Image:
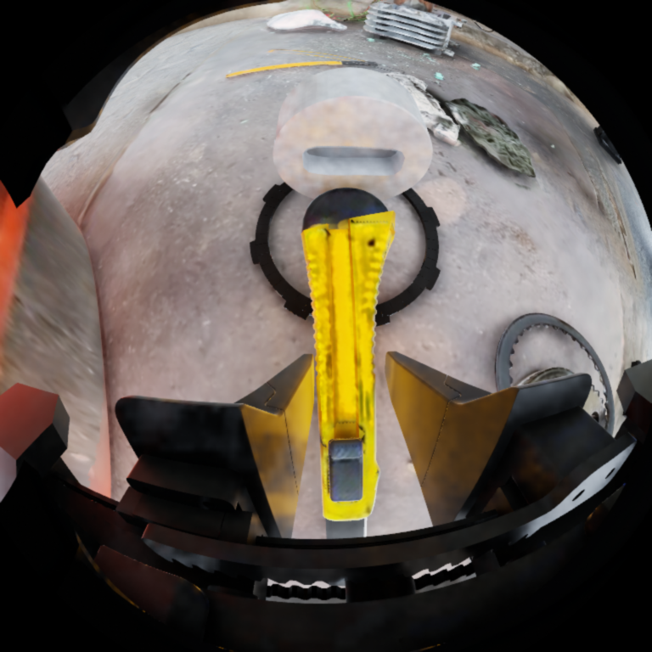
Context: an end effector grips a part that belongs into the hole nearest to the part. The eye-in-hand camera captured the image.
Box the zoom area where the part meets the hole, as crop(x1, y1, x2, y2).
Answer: crop(240, 80, 620, 460)
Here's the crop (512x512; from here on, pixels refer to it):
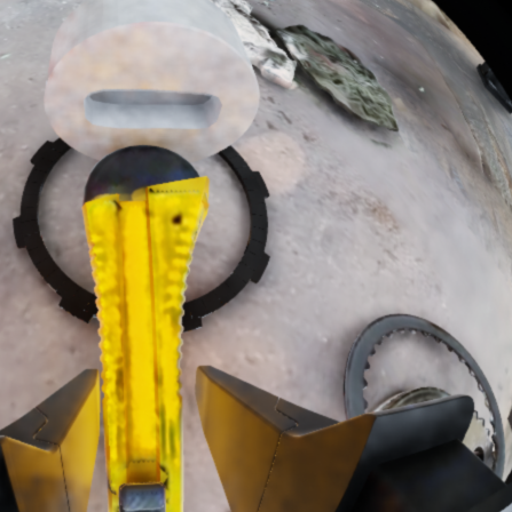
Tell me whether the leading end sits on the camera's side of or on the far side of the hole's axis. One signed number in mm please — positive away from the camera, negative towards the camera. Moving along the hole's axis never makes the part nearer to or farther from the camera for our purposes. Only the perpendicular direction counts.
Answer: +20
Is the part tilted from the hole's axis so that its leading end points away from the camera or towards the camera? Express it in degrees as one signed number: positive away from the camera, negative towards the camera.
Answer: -3
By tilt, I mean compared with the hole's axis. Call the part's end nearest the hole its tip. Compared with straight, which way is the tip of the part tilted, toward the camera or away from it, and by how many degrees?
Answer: Toward the camera, 3°
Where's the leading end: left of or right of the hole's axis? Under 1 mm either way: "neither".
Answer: left
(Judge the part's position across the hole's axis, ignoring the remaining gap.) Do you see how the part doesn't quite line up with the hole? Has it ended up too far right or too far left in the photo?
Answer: It's ended up too far left.
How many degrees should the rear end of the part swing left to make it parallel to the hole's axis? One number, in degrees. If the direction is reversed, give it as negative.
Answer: +1
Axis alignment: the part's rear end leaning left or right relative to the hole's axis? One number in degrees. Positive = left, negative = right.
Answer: -1
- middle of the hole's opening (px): (153, 110)
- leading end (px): (142, 149)
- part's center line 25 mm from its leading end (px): (146, 209)
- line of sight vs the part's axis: 55°
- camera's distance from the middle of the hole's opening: 11.9 cm
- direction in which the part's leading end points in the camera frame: [-0.03, -0.99, 0.11]
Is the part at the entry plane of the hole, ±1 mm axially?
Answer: yes
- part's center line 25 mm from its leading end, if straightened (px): (145, 207)
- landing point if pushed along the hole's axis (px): (141, 148)
